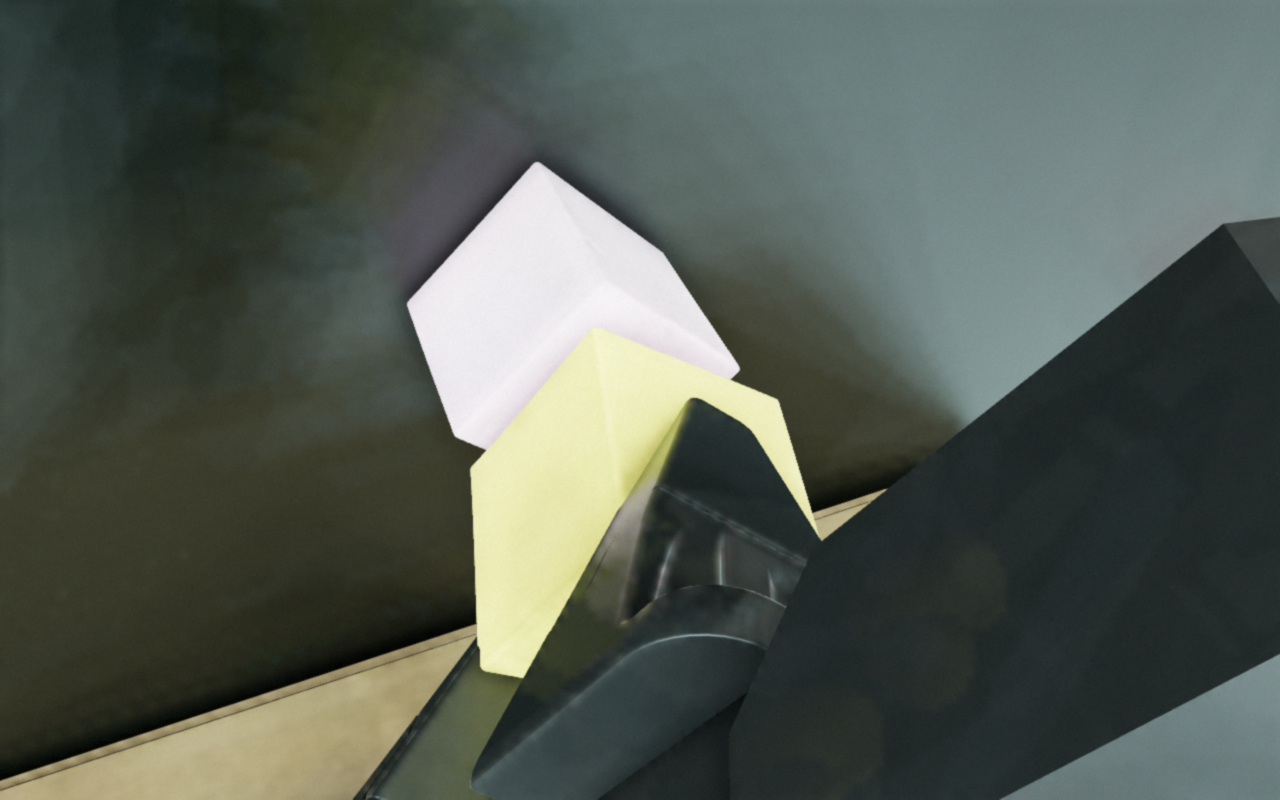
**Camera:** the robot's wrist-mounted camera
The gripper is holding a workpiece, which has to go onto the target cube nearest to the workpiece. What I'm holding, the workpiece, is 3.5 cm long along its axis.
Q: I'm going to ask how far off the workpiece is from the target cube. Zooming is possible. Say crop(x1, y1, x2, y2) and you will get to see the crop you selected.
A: crop(240, 150, 800, 710)
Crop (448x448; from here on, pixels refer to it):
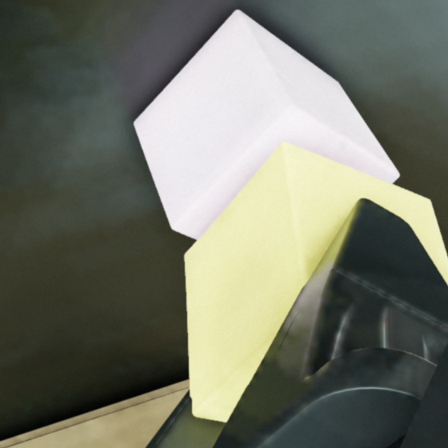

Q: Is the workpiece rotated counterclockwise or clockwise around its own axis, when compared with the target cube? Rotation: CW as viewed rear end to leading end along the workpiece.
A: Counterclockwise

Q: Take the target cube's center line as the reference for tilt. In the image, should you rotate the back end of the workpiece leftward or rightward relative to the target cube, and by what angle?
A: Rightward, 13.5°

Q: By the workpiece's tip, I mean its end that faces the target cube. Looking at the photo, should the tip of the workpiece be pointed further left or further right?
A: It should be pointed further left.

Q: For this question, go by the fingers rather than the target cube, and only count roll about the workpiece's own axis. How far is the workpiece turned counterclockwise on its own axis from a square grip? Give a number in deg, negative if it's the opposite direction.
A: -0.3

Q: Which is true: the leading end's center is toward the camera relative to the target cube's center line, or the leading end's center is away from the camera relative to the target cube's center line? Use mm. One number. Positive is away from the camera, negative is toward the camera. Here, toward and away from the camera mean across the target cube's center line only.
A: -1.9
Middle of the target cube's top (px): [291, 202]
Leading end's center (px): [306, 225]
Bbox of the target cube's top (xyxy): [169, 103, 403, 283]
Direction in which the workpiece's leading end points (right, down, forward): [-0.14, -0.74, 0.66]
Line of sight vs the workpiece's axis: 50.2°

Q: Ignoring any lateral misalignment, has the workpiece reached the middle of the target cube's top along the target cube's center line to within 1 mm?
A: No
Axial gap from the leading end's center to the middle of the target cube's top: 8.8 mm
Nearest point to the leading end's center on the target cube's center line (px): [306, 232]
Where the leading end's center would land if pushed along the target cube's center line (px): [290, 195]
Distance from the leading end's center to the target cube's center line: 2.0 mm
